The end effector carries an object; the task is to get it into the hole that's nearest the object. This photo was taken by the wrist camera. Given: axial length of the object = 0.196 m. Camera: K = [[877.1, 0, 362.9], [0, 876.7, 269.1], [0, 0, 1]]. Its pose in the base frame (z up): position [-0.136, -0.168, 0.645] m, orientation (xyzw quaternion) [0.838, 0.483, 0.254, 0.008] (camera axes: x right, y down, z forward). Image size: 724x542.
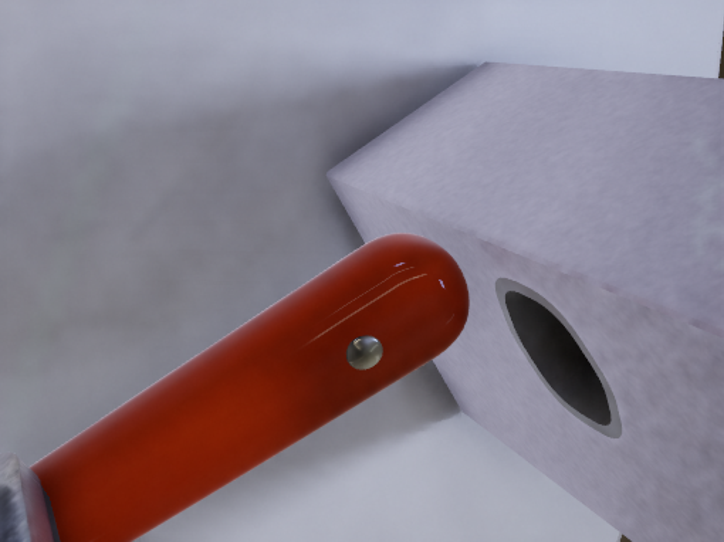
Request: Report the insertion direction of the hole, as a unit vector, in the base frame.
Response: [-0.06, 1.00, 0.00]
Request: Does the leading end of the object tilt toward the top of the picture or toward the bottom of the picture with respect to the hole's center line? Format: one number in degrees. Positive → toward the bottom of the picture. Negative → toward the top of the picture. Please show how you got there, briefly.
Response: Leading end at (457, 265)
50 mm back along its center line: (141, 462)
If it were straight, that would be at (145, 500)
The difference has a component of 39.2 px toward the top of the picture
At about 7.77 px/mm, that's 39.2 / 7.77 = 5.0 mm
Its tail end leans asin(5.0 / 50) = 6° that way, so its leading end points toward the bottom of the picture
Answer: 6
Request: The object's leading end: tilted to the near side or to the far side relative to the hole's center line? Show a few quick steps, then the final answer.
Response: If it were straight, the object would be seen about 73° from end-on
It's seen about 84° from end-on
Its tail end leans 84 - 73 = 11° to the far side, so its leading end points to the near side
Answer: near side
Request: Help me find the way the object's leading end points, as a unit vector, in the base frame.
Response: [-0.08, 0.98, 0.21]
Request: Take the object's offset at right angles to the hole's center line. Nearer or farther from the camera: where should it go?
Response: farther
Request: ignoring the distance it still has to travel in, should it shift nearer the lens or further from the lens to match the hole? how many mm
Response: further from the lens, 8.3 mm
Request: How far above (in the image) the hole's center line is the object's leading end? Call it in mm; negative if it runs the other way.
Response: 18.4
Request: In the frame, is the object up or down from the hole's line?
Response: It's up from the line in the frame.
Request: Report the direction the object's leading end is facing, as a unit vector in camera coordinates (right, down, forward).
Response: [0.85, -0.53, 0.01]
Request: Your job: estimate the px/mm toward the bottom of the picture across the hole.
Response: 7.2
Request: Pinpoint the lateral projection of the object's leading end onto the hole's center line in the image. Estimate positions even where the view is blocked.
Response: (528, 381)
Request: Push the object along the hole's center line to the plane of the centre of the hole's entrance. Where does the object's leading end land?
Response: (488, 242)
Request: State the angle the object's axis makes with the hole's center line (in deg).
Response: 12°
